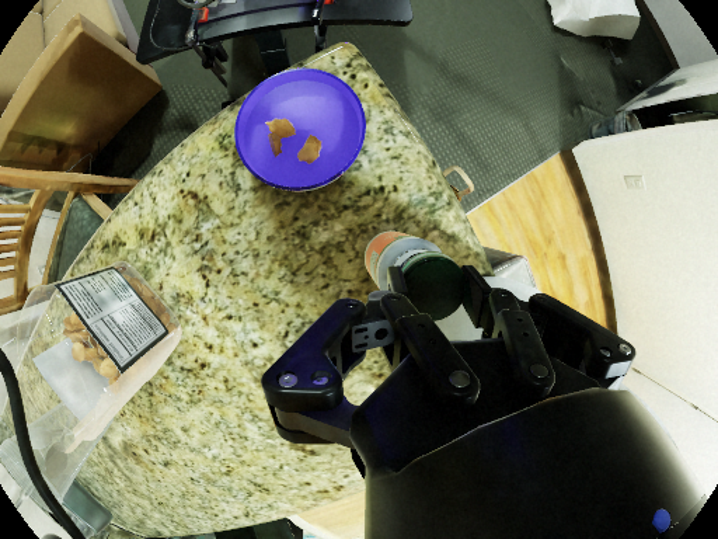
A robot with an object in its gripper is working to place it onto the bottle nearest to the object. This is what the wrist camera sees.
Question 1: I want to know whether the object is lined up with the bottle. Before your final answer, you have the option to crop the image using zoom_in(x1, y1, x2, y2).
zoom_in(350, 190, 500, 340)
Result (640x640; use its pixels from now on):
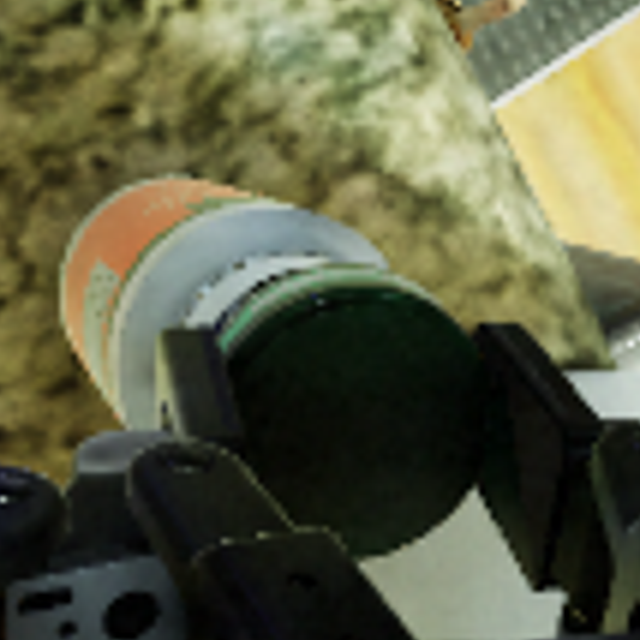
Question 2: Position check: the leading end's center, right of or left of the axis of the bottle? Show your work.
Leading end at (335, 397), bottle at (314, 395)
Gap along the axis ≈ 4.5 mm
Pushed straight on, it lands at (325, 390)
Its miss has a component of 11.2 px right
Scale that way ≈ 6.5 px/mm
Offset = 11.2 / 6.5 = 1.7 mm
Final answer: Right
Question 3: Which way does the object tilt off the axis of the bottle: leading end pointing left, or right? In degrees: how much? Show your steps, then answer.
Leading end at (335, 397)
10 mm back along its center line: (350, 424)
If it were straight, that would be at (360, 415)
The difference has a component of 9.3 px left
At about 6.95 px/mm, that's 9.3 / 6.95 = 1.3 mm
Its rear end leans asin(1.3 / 10) = 7° that way, so its leading end points right
Final answer: Right, 7 degrees
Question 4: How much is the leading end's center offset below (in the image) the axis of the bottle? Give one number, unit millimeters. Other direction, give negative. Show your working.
Leading end at (335, 397), bottle at (314, 395)
Gap along the axis ≈ 4.5 mm
Pushed straight on, it lands at (325, 390)
Its miss has a component of 4.5 px up in the image
Scale that way ≈ 6.75 px/mm
Offset = 4.5 / 6.75 = 0.7 mm
Final answer: -0.7
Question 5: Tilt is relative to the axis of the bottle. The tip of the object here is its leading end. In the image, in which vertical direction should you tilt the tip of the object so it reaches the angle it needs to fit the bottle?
Down
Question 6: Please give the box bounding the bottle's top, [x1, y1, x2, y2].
[188, 267, 432, 516]
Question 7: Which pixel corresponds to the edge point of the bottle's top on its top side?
(319, 265)
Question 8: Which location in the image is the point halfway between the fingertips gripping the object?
(337, 383)
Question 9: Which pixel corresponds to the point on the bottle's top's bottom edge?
(307, 519)
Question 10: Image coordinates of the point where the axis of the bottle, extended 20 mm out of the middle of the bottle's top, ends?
(362, 431)
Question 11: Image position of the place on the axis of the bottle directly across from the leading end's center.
(324, 402)
